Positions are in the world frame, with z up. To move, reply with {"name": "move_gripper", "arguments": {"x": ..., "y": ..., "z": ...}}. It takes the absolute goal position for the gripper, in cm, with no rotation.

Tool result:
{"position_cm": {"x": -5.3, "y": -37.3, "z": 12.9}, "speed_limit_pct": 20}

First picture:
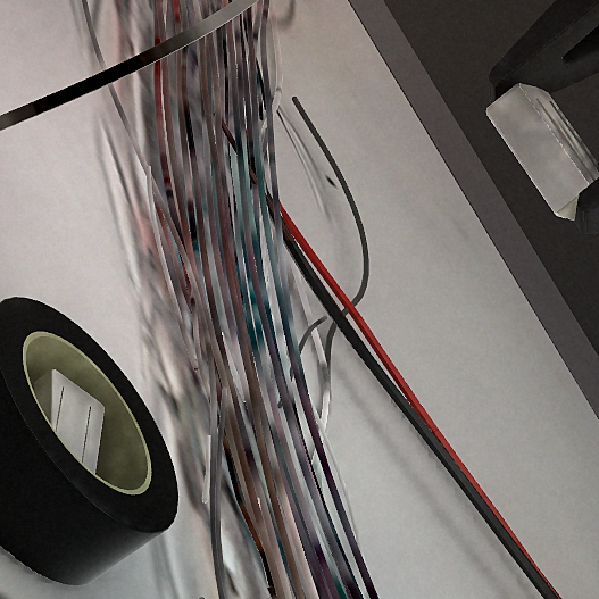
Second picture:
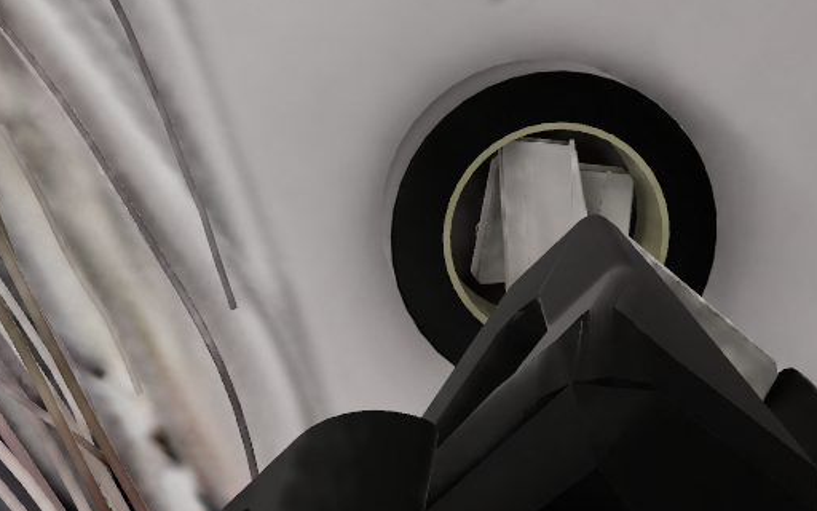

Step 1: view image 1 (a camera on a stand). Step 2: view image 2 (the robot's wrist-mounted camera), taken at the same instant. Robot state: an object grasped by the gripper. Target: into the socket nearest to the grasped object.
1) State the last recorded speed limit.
20%
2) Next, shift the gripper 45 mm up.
{"name": "move_gripper", "arguments": {"x": -5.3, "y": -37.3, "z": 17.4}}
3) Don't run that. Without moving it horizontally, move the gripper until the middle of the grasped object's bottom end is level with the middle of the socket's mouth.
{"name": "move_gripper", "arguments": {"x": -5.3, "y": -37.3, "z": 2.4}}
